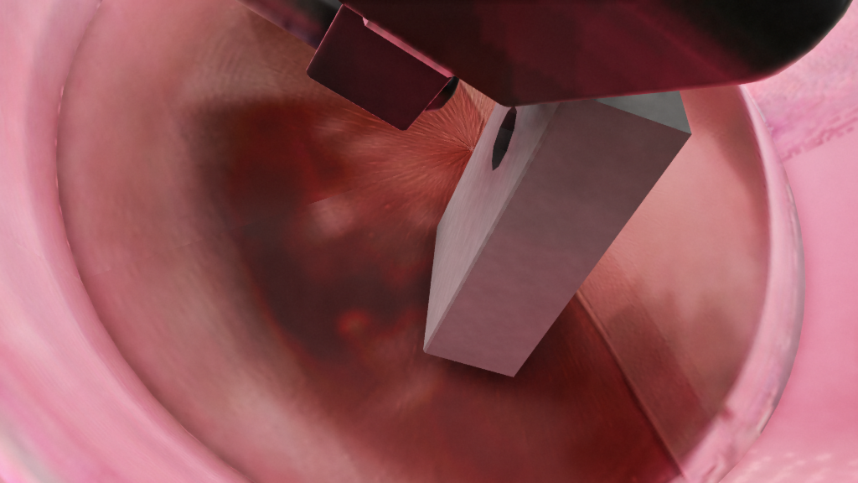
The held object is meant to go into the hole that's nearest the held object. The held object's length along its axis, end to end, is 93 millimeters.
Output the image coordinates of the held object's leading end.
(454, 94)

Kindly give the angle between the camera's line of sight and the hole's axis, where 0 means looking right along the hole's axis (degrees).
78 deg

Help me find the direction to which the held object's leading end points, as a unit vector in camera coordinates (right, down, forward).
[0.85, 0.47, 0.24]

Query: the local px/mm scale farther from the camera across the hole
1.0

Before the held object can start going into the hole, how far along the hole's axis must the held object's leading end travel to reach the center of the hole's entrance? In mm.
13.4 mm

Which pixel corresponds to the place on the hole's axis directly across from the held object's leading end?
(442, 118)

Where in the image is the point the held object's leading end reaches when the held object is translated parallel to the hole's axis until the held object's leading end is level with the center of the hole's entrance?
(518, 115)

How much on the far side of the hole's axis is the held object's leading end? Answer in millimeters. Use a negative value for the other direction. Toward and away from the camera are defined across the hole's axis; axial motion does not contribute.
-6.0

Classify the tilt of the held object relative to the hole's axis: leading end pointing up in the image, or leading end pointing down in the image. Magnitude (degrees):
Down, 13 deg

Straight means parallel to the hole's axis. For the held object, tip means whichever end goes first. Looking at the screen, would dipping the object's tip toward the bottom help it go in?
No
